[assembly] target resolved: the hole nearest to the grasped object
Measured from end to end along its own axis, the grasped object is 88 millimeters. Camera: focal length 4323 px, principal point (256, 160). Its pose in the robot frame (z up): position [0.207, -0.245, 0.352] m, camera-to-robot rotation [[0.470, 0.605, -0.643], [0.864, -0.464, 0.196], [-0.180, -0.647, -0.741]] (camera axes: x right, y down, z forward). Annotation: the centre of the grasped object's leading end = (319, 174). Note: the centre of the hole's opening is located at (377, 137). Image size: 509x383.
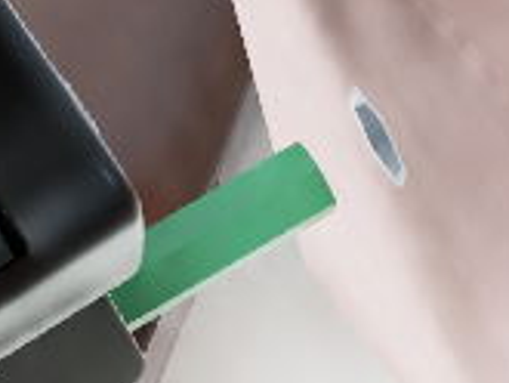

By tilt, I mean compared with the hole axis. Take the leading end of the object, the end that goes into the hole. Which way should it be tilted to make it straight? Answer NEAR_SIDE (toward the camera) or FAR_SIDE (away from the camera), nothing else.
FAR_SIDE
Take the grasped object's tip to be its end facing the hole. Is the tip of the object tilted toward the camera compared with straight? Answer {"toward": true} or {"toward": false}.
{"toward": true}
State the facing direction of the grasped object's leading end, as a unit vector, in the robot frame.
[0.03, 1.00, 0.09]
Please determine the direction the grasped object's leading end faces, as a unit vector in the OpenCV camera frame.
[0.86, -0.50, 0.11]
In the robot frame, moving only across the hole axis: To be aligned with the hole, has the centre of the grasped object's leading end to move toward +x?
yes
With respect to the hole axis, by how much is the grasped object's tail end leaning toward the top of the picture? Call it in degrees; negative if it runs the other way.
-1.9
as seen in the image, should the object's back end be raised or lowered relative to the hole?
it should be raised.
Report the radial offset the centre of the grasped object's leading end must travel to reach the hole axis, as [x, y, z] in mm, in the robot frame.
[0.9, 0.0, 1.8]
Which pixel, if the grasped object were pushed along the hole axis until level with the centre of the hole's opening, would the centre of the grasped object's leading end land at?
(375, 144)
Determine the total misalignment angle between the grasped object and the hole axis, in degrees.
5.5
